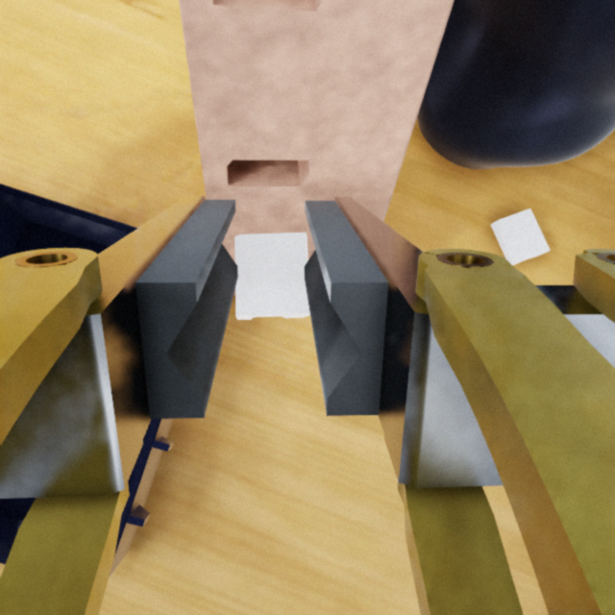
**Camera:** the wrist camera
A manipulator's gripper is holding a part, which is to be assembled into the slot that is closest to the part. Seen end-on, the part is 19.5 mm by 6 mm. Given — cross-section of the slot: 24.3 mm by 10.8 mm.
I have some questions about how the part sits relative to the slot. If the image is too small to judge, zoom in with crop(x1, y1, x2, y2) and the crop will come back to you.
crop(170, 130, 390, 350)
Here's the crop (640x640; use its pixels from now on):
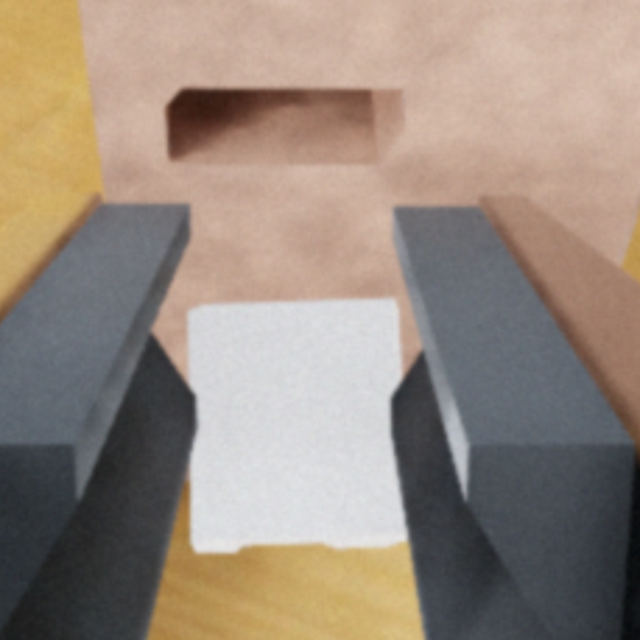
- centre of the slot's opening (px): [287, 127]
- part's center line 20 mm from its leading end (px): [300, 521]
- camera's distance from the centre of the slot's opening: 15.6 cm
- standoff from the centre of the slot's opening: 23.3 mm
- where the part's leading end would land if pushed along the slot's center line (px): [285, 129]

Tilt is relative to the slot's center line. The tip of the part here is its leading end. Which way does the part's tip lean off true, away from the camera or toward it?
Toward

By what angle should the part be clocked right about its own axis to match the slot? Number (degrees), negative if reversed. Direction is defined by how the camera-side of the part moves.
+4

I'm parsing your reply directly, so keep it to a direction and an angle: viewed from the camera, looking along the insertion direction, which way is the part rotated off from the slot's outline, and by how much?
counterclockwise 4°
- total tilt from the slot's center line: 17°
